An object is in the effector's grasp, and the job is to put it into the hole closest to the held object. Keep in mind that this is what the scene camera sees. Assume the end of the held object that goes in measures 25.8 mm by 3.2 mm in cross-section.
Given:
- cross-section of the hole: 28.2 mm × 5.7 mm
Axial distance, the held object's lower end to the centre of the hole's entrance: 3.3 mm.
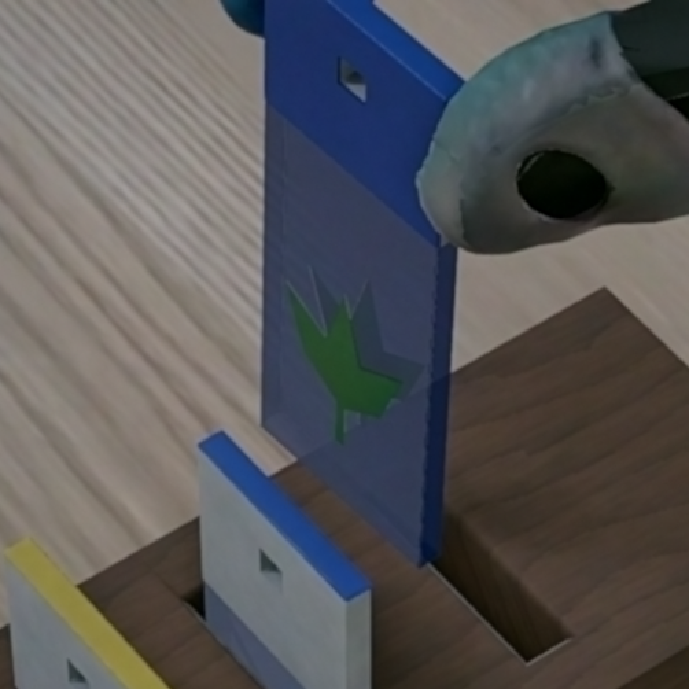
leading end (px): (349, 490)
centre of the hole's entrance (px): (467, 564)
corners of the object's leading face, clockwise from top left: (258, 426), (280, 411), (441, 555), (419, 571)
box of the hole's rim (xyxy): [362, 467, 573, 663]
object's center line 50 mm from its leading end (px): (360, 189)
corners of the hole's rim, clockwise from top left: (362, 495), (410, 467), (573, 634), (525, 663)
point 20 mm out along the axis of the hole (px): (469, 443)
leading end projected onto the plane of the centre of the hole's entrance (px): (349, 510)
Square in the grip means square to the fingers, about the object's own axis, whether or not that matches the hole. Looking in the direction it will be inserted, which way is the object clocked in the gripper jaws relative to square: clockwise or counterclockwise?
Counterclockwise
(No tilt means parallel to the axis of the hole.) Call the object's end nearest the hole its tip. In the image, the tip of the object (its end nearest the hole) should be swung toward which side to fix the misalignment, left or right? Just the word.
right
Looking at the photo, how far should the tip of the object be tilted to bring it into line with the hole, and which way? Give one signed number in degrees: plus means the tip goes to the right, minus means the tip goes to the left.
2°
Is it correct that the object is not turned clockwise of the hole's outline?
Yes
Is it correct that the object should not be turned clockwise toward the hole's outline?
No
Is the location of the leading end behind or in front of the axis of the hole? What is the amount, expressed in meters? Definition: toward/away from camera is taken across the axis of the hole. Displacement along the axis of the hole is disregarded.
behind, 0.007 m
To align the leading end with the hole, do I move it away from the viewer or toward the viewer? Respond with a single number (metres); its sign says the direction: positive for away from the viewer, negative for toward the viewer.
-0.007
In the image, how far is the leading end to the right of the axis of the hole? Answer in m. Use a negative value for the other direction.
-0.013
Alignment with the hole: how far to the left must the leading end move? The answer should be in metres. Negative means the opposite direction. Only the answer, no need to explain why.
-0.013
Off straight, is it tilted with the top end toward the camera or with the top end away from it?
Top toward
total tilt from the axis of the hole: 3°
